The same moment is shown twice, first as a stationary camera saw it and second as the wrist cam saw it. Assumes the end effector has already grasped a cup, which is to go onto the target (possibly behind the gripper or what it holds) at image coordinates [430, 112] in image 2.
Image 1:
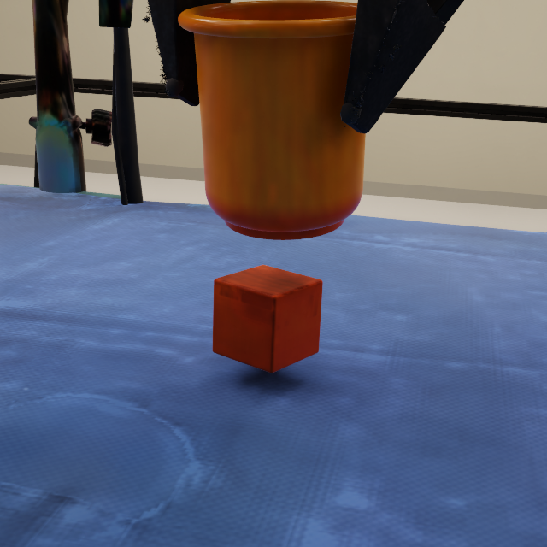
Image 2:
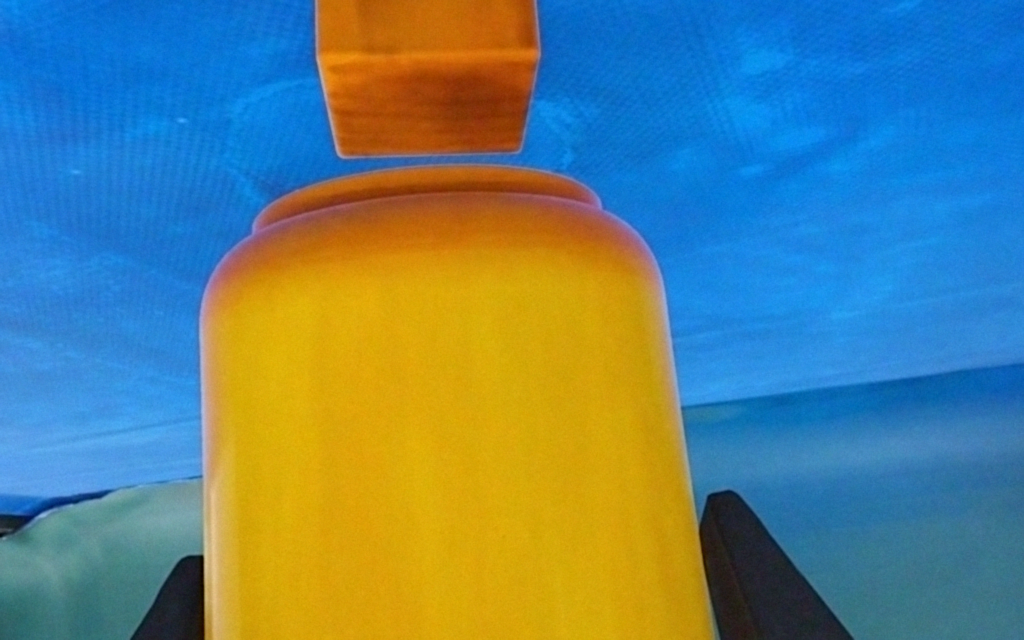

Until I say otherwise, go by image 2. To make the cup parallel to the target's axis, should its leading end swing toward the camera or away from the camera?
Away
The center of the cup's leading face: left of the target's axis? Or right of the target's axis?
Left
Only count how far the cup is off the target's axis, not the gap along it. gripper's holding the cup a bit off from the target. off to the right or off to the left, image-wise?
to the left
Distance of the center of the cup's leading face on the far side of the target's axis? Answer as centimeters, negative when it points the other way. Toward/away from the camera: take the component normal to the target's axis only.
-0.78
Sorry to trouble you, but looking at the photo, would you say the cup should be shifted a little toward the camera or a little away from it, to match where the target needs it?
away
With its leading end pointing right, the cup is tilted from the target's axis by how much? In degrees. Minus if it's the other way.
-2
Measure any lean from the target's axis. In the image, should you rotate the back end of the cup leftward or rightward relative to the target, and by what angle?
Leftward, 2°
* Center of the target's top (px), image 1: (268,279)
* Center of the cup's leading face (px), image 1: (284,219)
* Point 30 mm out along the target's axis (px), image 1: (272,185)
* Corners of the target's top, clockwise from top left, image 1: (211,278), (262,263), (325,279), (275,296)
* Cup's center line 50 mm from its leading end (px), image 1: (282,58)
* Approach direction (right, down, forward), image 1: [-0.04, 0.96, 0.28]
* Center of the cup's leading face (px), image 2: (430,221)
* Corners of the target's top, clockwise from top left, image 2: (313,58), (544,53), (523,155), (336,161)
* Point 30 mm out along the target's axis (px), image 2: (443,343)
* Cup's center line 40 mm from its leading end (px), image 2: (459,591)
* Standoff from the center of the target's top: 1.80 cm
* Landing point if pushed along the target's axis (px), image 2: (422,79)
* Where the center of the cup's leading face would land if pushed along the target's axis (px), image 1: (281,273)
